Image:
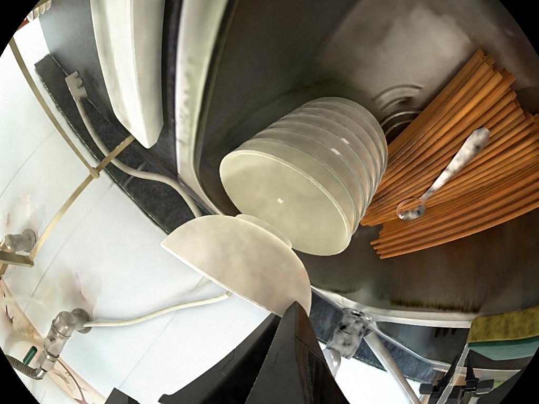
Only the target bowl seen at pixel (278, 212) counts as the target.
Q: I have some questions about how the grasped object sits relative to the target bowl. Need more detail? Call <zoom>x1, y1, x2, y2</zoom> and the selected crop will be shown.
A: <zoom>220, 120, 440, 340</zoom>
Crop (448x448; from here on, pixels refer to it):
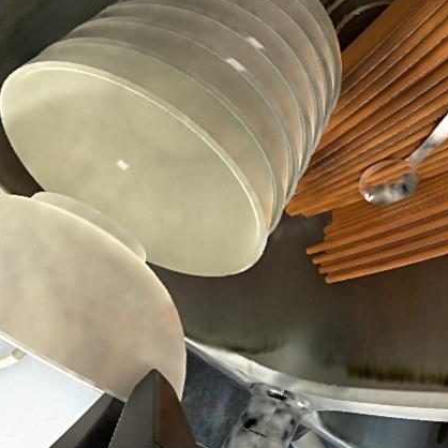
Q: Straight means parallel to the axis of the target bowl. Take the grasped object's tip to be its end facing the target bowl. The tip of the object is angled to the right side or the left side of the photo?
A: It is angled to the left side.
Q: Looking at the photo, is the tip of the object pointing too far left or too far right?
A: It's pointing too far left.
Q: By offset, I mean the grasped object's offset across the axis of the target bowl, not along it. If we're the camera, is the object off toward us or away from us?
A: away from us
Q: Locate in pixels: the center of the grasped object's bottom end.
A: [87, 231]
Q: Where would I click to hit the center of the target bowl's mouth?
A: [118, 188]
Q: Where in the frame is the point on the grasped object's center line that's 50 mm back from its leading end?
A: [20, 346]
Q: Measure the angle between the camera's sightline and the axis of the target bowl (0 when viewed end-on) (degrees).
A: 64.4°
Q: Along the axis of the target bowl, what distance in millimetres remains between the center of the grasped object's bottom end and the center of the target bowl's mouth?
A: 18 mm
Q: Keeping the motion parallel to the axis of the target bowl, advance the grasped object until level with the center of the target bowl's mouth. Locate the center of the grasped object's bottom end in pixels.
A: [112, 196]
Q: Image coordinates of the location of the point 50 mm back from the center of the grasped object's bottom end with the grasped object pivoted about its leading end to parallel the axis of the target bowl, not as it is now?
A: [9, 339]
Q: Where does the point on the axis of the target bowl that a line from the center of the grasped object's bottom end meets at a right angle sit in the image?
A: [93, 224]
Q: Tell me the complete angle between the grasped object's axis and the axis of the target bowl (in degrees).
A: 5.4°
